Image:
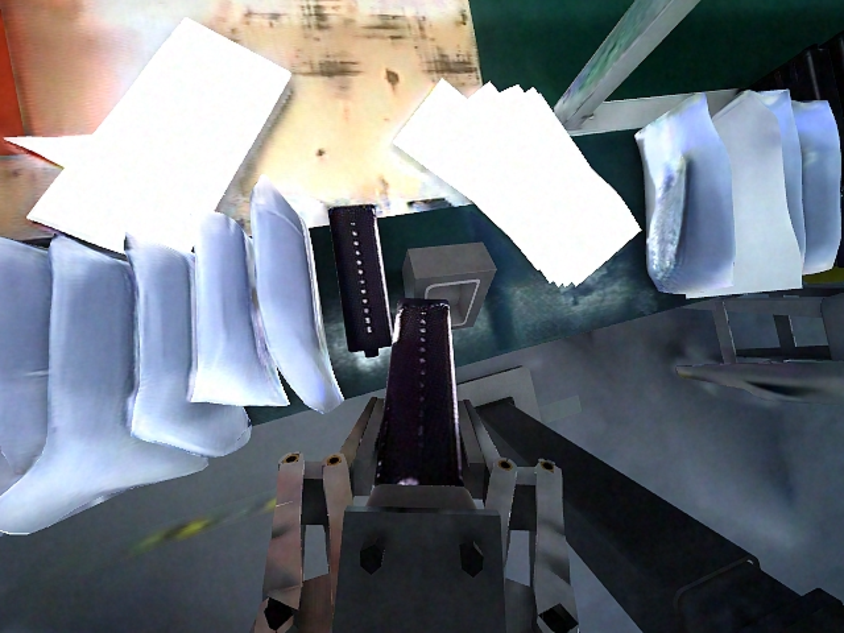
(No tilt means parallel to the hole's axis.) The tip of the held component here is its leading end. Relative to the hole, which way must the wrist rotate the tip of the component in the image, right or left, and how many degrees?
Left, 10 degrees
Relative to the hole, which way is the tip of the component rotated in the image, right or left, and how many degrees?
Right, 10 degrees
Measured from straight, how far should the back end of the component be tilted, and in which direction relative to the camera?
13°, away from the camera
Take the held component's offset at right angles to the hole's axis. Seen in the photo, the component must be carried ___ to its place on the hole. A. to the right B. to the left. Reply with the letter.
A
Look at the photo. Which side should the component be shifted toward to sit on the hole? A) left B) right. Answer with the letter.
B
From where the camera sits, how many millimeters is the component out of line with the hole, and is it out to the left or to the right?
31 mm, to the left
